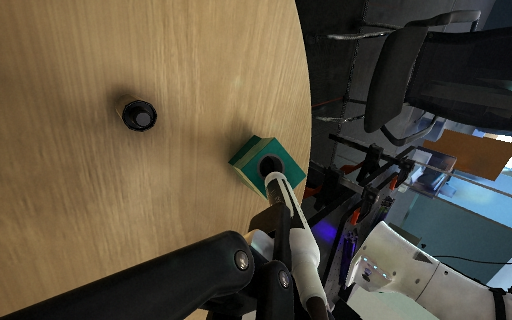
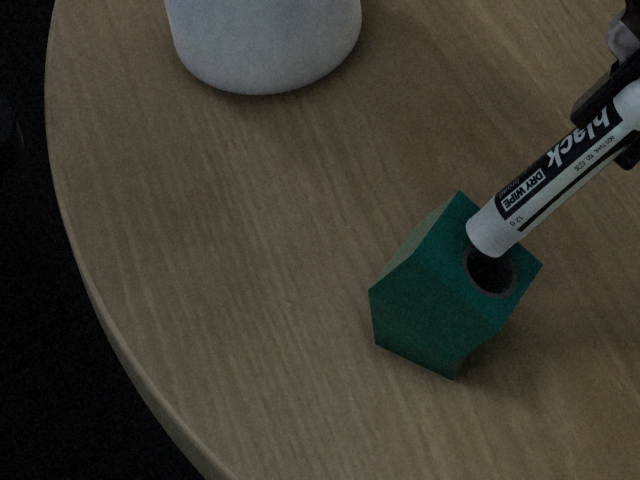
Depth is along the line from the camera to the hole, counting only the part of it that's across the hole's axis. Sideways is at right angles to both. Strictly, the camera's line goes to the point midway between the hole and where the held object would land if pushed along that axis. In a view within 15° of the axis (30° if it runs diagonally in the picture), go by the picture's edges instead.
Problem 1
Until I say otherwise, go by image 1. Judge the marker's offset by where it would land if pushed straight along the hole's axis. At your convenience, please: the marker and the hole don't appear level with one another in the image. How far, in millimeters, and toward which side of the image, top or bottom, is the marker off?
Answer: Toward the bottom, 9.6 mm
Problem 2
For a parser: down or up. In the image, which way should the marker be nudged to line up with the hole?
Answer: up
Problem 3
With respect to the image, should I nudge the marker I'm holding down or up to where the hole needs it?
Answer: up
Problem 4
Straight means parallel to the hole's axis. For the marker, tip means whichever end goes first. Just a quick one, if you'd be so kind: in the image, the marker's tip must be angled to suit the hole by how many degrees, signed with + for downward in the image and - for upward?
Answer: +15°
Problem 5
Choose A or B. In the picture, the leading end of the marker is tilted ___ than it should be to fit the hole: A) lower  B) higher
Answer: B
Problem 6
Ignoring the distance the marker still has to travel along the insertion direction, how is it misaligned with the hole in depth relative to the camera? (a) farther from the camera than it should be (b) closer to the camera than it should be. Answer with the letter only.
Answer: a
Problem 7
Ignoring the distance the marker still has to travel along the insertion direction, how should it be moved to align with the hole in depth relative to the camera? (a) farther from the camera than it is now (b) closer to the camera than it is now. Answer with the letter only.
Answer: b
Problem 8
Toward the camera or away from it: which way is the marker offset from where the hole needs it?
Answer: Away
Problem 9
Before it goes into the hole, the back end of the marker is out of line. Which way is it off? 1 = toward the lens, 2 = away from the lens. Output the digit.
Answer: 1
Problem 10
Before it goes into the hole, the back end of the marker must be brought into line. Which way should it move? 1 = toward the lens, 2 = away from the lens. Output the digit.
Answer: 2
